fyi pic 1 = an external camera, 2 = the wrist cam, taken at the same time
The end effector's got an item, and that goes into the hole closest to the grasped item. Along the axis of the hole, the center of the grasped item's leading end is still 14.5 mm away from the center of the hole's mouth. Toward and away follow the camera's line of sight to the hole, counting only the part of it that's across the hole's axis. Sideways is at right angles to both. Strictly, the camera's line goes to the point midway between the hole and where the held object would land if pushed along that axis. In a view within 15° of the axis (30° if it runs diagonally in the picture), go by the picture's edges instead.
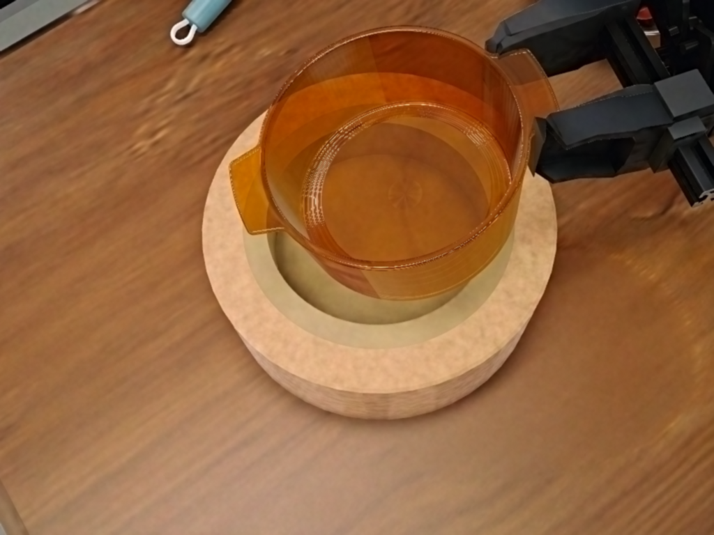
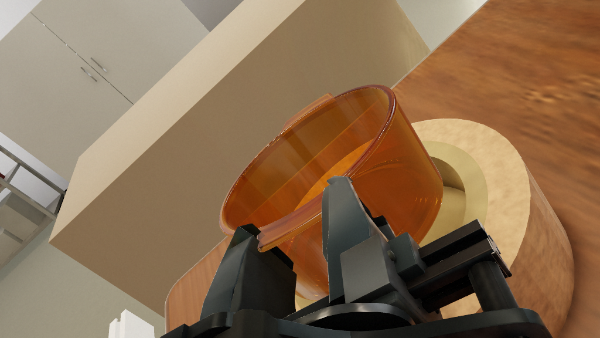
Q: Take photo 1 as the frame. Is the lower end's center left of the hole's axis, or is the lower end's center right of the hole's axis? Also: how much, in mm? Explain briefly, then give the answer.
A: Lower end at (405, 196), hole at (377, 218)
Gap along the axis ≈ 14.5 mm
Pushed straight in, it lands at (405, 214)
Its miss has a component of 28.0 px right
Scale that way ≈ 2.7 px/mm
Offset = 28.0 / 2.7 = 10.4 mm
Final answer: 10.4 mm right
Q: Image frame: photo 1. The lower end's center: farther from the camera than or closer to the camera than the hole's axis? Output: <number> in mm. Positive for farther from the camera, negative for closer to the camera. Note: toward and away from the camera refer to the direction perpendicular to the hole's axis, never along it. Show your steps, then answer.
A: Photo 1: lower end at (405, 196), hole at (377, 218)
Photo 2: lower end at (358, 224), hole at (377, 225)
Let g be the gap along the axis, d the offset away from photo 1's camera, and s the offset to the right in photo 1
s ≈ 10.4 mm
In photo 1 it looks 7.0 mm out along the axis: 0.44 g + 0.9 d - 0.04 s = 7.0
In photo 2 it looks 5.5 mm out along the axis: 0.77 g - 0.39 d - 0.5 s = 5.5
Solving: g = 14.5 mm, d = 1.2 mm
Final answer: +1.2
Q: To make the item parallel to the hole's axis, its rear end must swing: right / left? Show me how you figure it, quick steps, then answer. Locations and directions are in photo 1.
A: Lower end at (405, 196)
30 mm back along its center line: (394, 155)
If it were straight, that would be at (407, 152)
The difference has a component of 13.1 px left
At about 3.17 px/mm, that's 13.1 / 3.17 = 4.1 mm
Its rear end leans asin(4.1 / 30) = 8° that way, so its lower end points right
Final answer: right
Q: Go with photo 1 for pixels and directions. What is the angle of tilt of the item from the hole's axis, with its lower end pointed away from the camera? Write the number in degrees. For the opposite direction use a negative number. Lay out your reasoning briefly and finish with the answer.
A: Lower end at (405, 196)
30 mm back along its center line: (394, 155)
If it were straight, that would be at (407, 152)
The difference has a component of 2.7 px closer to the camera
At about 2.75 px/mm, that's 2.7 / 2.75 = 1.0 mm
Its rear end leans asin(1.0 / 30) = 2° that way, so its lower end points farther from the camera
Final answer: +2
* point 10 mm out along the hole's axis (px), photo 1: (376, 205)
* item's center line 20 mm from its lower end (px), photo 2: (331, 190)
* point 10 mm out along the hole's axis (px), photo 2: (365, 212)
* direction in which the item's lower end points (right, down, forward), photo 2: [0.60, 0.72, 0.35]
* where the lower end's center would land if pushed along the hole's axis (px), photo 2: (377, 243)
